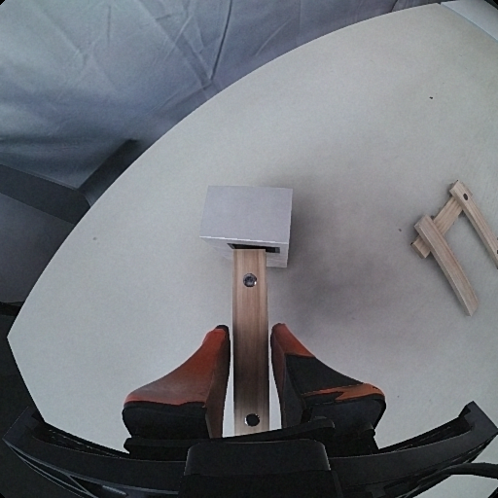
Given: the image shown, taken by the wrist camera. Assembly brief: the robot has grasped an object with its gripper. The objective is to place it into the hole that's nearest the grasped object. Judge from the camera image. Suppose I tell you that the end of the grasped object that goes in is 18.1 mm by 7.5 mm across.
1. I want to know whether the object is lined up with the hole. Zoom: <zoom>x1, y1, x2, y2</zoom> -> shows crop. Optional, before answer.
<zoom>160, 220, 320, 380</zoom>
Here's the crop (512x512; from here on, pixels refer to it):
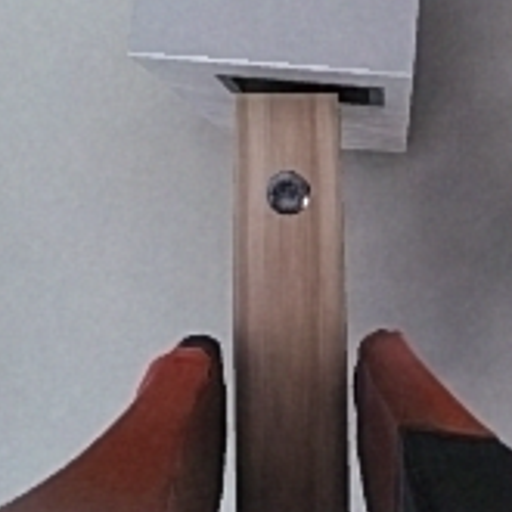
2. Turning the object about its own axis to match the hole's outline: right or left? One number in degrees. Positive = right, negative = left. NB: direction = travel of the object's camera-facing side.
-10
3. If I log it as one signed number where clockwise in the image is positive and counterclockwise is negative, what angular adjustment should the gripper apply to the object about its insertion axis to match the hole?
-10°
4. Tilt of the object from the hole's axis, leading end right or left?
left
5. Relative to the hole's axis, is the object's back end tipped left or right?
right
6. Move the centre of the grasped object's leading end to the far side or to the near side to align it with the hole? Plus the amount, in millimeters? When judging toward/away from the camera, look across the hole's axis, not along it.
Unclear from this view: somewhere between 3.0 mm to the near side and 9.0 mm to the far side. A closer look or another angle would help.
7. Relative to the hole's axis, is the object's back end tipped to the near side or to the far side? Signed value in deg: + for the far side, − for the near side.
-9
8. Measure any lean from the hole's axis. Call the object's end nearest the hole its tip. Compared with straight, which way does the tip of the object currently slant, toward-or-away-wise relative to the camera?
Away from the camera
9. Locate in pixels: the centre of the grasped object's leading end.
[286, 99]
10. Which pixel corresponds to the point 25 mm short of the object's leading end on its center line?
[288, 238]
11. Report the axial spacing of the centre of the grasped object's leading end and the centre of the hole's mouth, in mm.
1.8
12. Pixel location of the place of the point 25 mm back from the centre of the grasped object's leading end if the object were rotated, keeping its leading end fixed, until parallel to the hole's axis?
[269, 239]
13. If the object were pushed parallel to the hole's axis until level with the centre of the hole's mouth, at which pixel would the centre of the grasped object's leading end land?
[287, 89]
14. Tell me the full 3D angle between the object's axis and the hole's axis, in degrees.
12
